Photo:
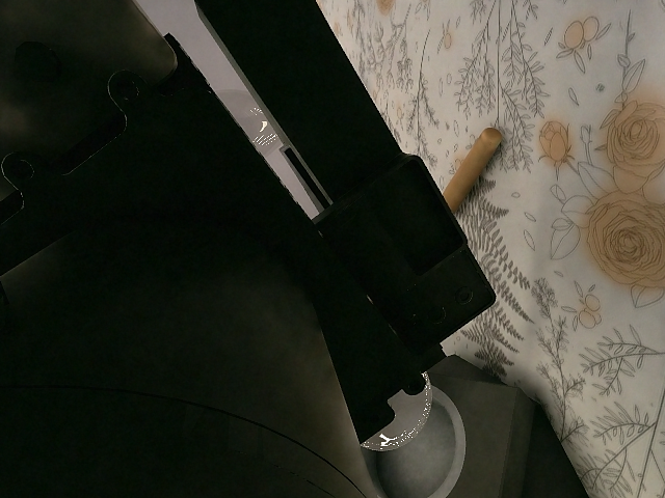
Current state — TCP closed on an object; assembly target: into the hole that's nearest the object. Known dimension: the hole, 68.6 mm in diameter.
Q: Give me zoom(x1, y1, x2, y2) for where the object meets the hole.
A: zoom(280, 228, 550, 498)
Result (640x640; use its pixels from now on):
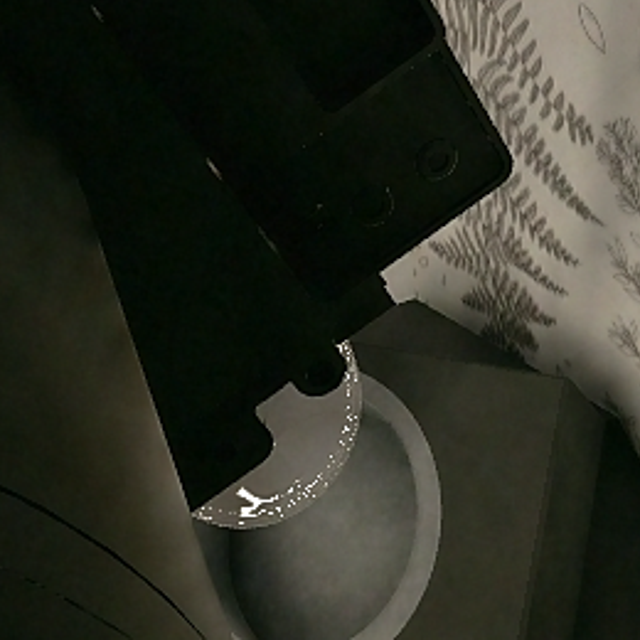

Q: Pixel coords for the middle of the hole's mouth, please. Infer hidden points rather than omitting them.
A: [296, 508]

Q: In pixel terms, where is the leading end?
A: [242, 395]

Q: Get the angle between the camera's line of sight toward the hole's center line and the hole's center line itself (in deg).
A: 34 deg

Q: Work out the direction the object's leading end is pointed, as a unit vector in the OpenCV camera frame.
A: [0.43, 0.53, 0.73]

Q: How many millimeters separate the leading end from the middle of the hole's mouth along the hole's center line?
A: 18 mm

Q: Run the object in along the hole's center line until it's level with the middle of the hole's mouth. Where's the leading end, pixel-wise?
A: [275, 421]

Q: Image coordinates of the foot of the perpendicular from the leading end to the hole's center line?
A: [260, 483]

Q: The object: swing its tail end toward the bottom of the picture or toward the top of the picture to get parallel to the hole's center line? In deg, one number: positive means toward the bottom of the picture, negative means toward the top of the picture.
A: -1

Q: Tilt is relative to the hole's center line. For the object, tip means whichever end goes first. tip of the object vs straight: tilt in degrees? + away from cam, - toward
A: +17°

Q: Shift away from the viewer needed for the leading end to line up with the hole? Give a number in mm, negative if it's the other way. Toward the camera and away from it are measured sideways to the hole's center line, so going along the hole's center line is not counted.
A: -20

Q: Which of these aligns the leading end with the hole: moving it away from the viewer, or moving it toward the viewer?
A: Toward

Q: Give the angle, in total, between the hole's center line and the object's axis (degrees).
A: 17 deg
